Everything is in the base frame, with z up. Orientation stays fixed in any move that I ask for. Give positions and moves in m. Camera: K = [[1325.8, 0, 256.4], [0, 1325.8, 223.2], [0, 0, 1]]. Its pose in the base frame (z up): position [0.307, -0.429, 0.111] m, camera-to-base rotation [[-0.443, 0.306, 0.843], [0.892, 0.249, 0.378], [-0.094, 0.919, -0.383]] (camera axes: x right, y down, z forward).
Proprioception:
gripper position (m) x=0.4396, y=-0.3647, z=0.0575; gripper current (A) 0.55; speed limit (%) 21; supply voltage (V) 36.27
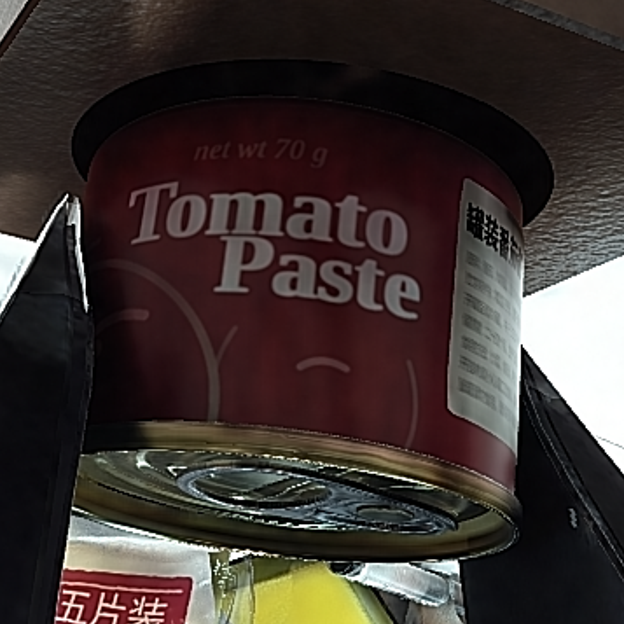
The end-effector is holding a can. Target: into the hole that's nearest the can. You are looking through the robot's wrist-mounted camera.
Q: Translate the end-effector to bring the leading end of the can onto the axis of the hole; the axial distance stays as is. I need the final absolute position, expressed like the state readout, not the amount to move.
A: x=0.4363, y=-0.3658, z=0.0575

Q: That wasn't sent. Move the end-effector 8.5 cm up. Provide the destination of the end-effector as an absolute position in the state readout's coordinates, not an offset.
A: x=0.4396, y=-0.3647, z=0.1425
